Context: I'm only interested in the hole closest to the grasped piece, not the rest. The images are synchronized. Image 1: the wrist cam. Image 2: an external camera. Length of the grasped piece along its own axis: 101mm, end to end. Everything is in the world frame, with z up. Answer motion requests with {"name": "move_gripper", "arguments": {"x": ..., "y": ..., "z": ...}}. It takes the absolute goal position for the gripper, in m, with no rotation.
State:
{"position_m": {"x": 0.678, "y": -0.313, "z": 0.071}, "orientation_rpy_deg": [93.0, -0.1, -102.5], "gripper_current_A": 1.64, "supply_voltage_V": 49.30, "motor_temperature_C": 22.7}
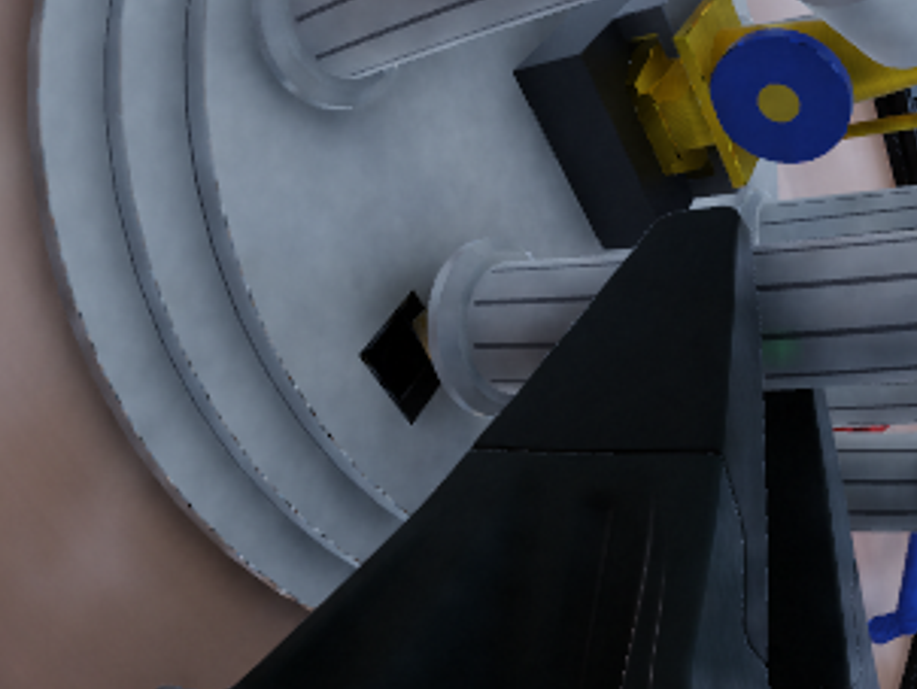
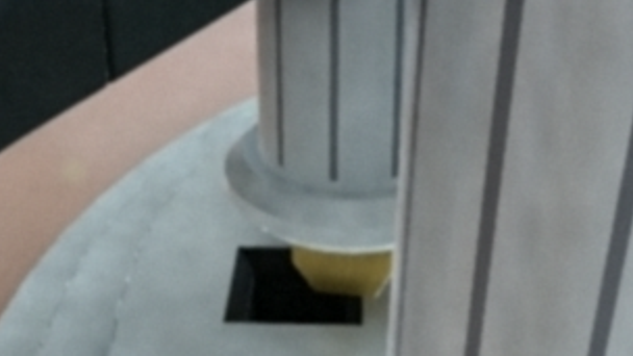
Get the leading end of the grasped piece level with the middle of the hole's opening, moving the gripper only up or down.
{"name": "move_gripper", "arguments": {"x": 0.678, "y": -0.313, "z": 0.070}}
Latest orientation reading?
[93.0, -0.1, -102.5]
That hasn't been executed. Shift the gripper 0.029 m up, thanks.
{"name": "move_gripper", "arguments": {"x": 0.678, "y": -0.313, "z": 0.100}}
